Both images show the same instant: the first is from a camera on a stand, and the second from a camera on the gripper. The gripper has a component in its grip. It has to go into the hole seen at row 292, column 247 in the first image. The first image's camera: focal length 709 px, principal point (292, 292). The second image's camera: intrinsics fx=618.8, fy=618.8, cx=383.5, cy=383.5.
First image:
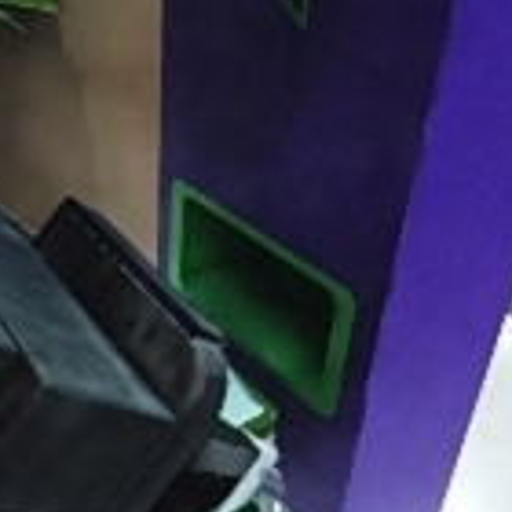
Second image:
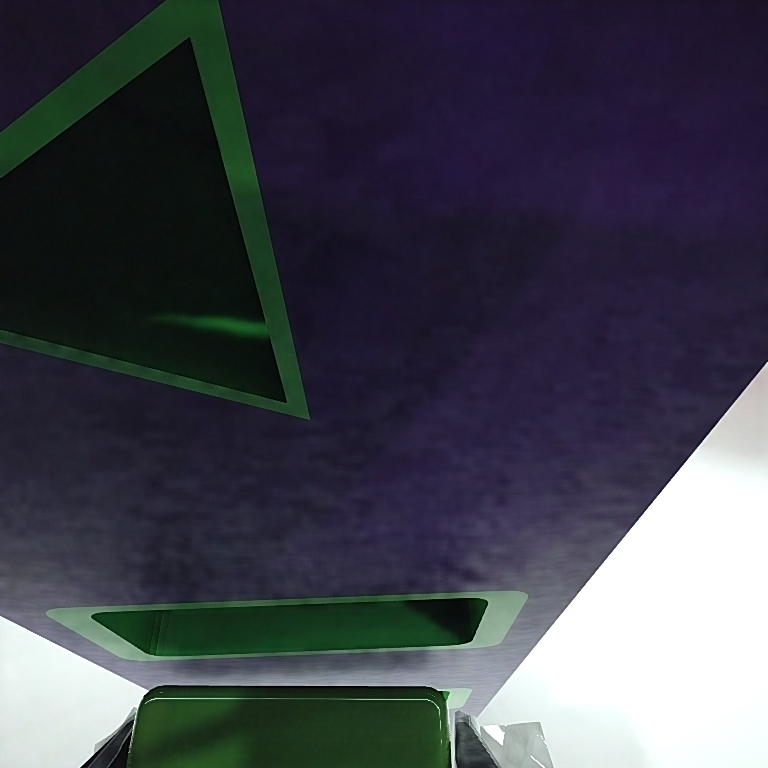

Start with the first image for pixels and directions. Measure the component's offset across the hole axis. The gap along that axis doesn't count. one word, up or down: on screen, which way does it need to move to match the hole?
up

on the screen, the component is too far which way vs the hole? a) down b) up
a

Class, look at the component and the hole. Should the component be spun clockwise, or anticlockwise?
anticlockwise

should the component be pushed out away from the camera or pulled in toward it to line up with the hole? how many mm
pulled in toward the camera, 18.3 mm

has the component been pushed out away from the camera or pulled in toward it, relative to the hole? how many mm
pushed out away from the camera, 18.3 mm

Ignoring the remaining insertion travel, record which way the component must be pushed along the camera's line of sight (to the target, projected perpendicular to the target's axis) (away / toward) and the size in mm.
Toward, 18.3 mm

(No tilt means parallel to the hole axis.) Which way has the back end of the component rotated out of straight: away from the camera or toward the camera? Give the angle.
Away from the camera, 2°
